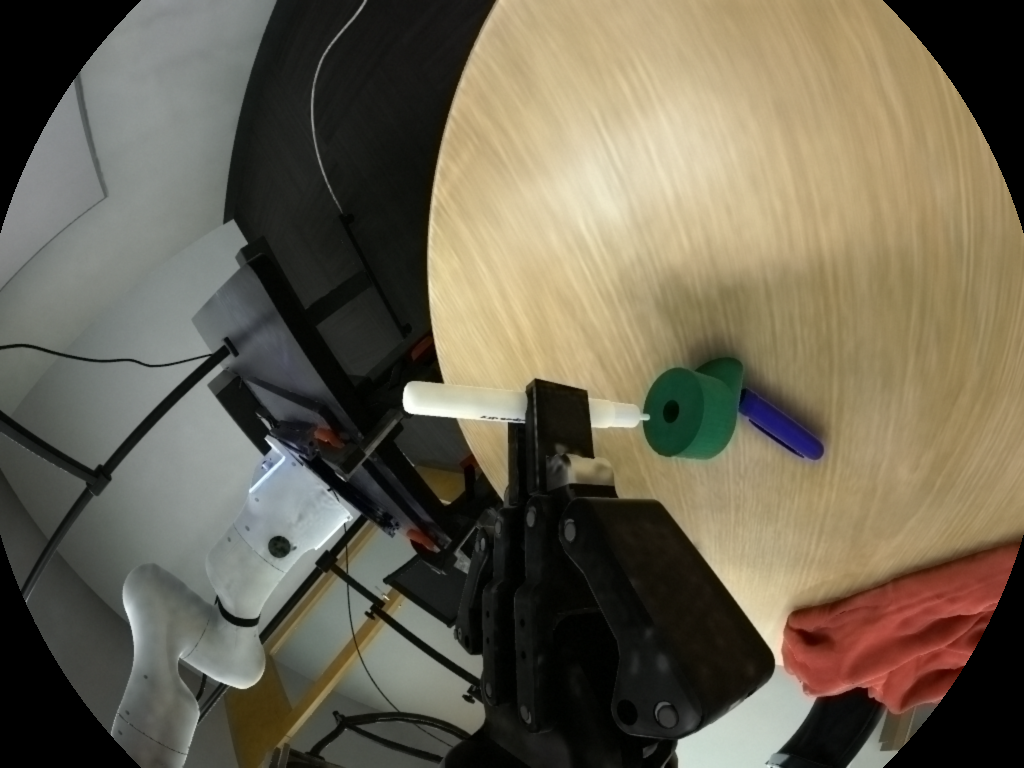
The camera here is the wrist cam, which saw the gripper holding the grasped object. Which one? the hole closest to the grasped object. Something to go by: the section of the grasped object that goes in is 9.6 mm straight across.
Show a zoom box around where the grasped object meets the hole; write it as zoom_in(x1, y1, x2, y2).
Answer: zoom_in(570, 340, 710, 480)
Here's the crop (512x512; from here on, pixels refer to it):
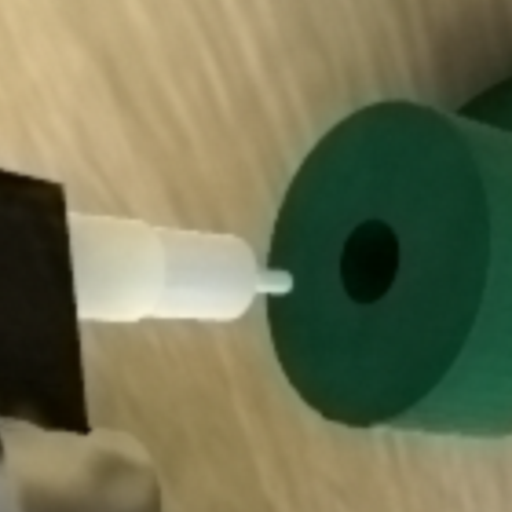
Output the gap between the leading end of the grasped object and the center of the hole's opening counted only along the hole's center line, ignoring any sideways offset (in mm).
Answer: 7
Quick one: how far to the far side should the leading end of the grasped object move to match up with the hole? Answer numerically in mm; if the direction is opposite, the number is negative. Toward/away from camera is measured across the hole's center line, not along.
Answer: -6
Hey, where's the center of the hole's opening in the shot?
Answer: (369, 261)
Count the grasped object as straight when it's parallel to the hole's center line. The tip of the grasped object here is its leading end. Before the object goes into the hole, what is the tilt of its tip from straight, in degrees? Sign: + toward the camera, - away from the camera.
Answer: -6.6°
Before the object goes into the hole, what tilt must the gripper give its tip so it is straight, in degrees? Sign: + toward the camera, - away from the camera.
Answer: +6.6°
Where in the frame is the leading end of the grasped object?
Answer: (289, 282)
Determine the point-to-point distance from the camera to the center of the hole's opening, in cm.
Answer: 16.5 cm
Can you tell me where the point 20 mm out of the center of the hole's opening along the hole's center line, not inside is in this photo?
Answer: (243, 234)
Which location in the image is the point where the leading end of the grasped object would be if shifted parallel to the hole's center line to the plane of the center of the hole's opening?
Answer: (331, 290)
